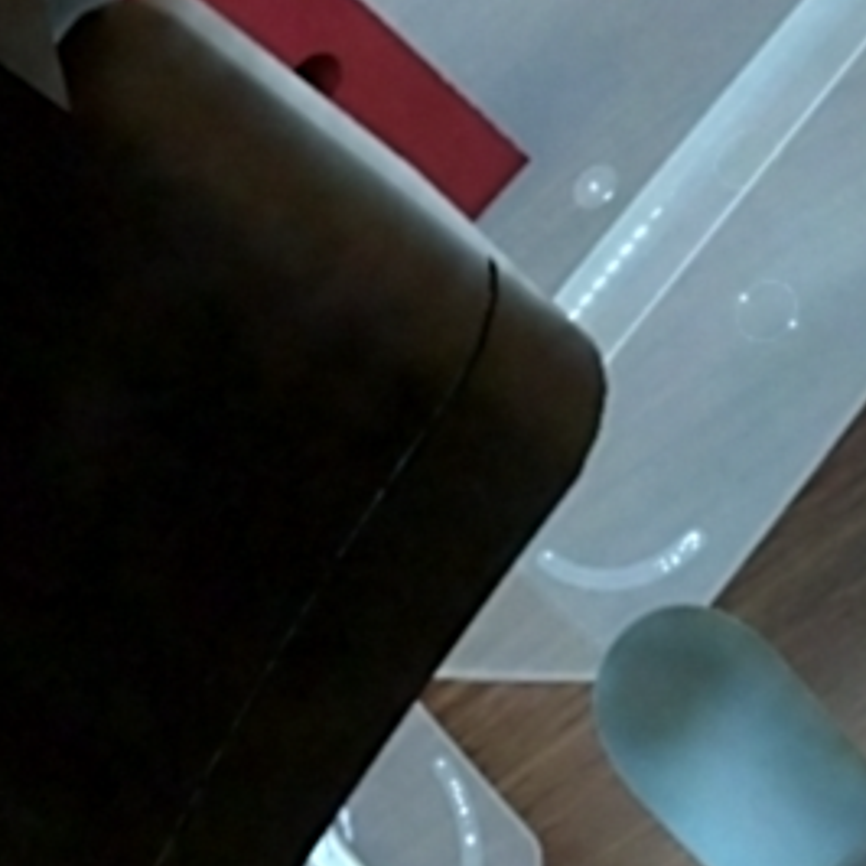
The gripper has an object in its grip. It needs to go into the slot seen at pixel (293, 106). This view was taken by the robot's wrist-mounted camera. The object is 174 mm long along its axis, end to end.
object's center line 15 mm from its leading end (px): (711,730)
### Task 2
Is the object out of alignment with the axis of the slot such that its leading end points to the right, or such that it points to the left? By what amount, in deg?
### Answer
1° left
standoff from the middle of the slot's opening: 140.6 mm
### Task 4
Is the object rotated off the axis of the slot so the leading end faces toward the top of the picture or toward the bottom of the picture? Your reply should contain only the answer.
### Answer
up
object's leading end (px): (623,632)
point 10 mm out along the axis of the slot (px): (309,125)
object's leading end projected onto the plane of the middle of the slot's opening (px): (224,121)
